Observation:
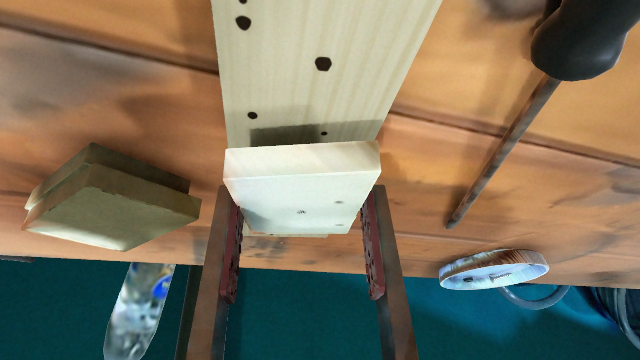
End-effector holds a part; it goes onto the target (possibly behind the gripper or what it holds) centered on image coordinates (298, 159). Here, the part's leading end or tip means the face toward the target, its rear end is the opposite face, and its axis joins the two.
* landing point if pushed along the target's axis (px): (299, 163)
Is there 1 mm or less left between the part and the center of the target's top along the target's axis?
no
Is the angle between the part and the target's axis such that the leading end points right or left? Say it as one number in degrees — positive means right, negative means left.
1
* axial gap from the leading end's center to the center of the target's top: 11.6 mm
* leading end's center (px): (300, 186)
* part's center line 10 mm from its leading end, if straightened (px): (300, 207)
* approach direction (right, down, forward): [-0.04, -0.85, 0.52]
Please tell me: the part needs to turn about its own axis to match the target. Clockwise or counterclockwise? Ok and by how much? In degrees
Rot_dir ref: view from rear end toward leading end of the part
clockwise, 6 degrees
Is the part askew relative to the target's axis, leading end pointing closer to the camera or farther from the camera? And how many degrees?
closer, 8 degrees
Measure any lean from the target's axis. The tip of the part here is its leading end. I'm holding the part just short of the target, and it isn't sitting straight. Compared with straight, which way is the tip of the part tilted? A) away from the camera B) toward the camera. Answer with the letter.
B
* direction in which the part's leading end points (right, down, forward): [-0.03, -0.92, 0.39]
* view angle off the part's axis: 68 degrees
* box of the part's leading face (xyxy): [229, 141, 376, 213]
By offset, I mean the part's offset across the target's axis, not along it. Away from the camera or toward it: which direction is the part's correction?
Toward the camera.
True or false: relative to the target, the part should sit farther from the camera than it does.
False
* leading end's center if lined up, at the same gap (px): (298, 182)
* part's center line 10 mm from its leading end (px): (300, 209)
